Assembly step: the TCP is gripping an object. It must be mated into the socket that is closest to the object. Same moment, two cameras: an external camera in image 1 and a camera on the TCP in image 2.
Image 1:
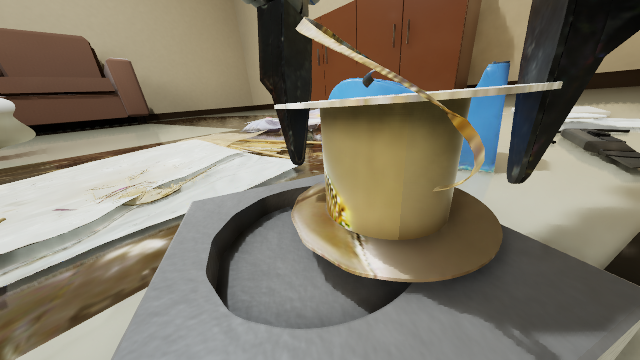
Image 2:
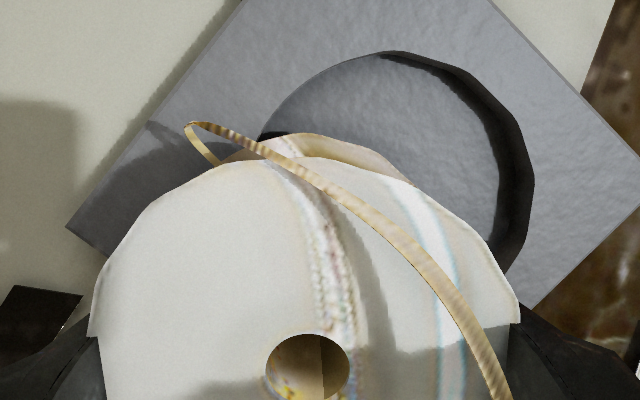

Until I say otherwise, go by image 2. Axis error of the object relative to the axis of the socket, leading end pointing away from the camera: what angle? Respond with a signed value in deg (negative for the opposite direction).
0

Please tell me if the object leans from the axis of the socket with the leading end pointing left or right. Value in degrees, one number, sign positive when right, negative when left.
0

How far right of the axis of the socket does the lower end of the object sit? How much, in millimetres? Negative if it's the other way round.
-27.3

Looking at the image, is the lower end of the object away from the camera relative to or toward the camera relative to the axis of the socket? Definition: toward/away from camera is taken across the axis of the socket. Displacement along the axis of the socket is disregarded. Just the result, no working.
Away
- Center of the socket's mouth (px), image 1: (314, 224)
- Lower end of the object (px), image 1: (381, 205)
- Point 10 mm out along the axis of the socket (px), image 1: (311, 202)
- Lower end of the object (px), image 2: (307, 274)
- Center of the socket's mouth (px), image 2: (390, 205)
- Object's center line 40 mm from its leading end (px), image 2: (310, 360)
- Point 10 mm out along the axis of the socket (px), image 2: (398, 215)
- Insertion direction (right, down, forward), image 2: [-0.05, -0.23, 0.97]
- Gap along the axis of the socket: 3.4 mm
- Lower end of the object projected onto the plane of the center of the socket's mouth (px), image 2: (307, 269)
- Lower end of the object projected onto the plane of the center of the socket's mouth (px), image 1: (381, 212)
